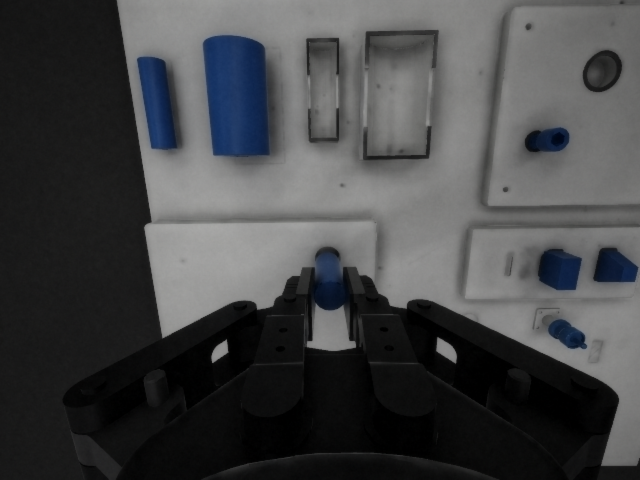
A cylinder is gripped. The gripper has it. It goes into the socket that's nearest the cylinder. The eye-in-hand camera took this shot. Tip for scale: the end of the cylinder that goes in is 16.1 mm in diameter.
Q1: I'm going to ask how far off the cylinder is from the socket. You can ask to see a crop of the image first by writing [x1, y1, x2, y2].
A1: [270, 220, 370, 320]
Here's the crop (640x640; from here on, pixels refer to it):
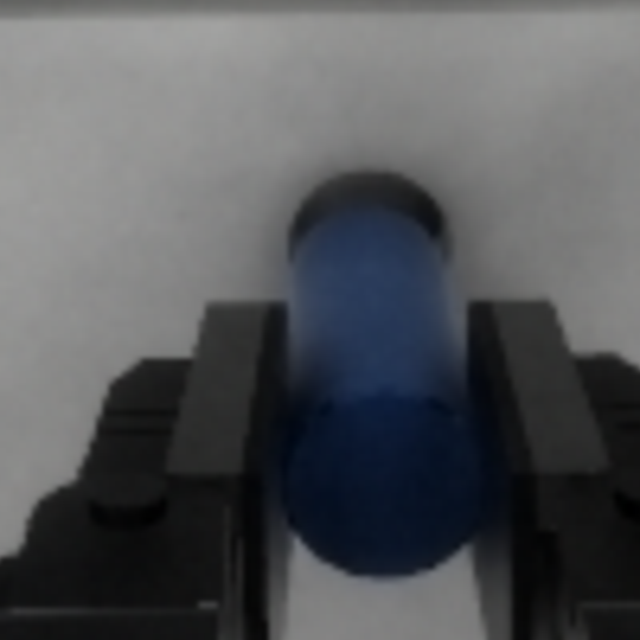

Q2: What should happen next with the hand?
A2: Shift the cylinder 2.3 mm towards the camera. Then slide it straight in.
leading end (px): [367, 279]
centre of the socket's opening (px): [369, 249]
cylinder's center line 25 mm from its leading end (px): [371, 368]
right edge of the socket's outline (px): [451, 246]
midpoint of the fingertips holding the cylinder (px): [381, 444]
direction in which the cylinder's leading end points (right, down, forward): [0.01, -0.24, 0.97]
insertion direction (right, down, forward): [0.01, -0.25, 0.97]
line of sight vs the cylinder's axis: 18°
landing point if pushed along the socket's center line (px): [367, 270]
